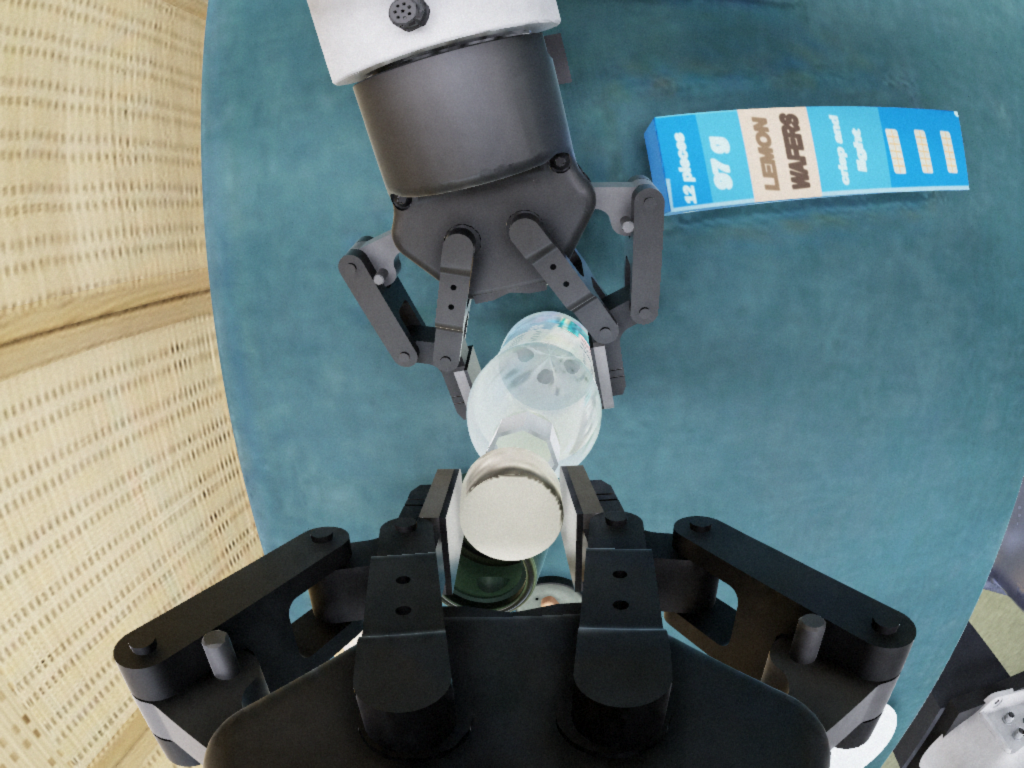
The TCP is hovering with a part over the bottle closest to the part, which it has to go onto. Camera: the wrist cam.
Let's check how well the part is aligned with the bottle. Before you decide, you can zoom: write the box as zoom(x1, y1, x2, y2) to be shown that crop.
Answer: zoom(400, 390, 570, 560)
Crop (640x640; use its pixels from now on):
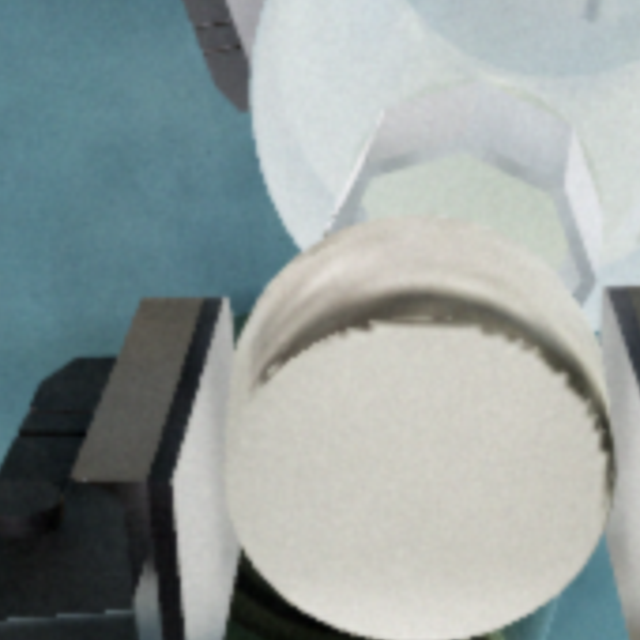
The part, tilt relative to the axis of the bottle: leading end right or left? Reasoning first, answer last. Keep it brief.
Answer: Leading end at [416, 375]
10 mm back along its center line: [418, 433]
If it were straight, that would be at [400, 433]
The difference has a component of 17.8 px right
At about 12.56 px/mm, that's 17.8 / 12.56 = 1.4 mm
Its rear end leans asin(1.4 / 10) = 8° that way, so its leading end points left
Final answer: left
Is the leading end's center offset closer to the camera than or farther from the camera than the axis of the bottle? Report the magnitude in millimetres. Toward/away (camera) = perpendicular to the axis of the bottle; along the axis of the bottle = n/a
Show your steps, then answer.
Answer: Leading end at [416, 375], bottle at [455, 268]
Gap along the axis ≈ 15.8 mm
Pushed straight on, it lands at [439, 295]
Its miss has a component of 30.2 px farther from the camera
Scale that way ≈ 9.8 px/mm
Offset = 30.2 / 9.8 = 3.1 mm
Final answer: farther, 3.1 mm
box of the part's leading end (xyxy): [238, 212, 593, 525]
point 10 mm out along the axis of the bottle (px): [442, 316]
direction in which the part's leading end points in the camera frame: [-0.02, -0.27, 0.96]
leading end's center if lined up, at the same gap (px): [434, 347]
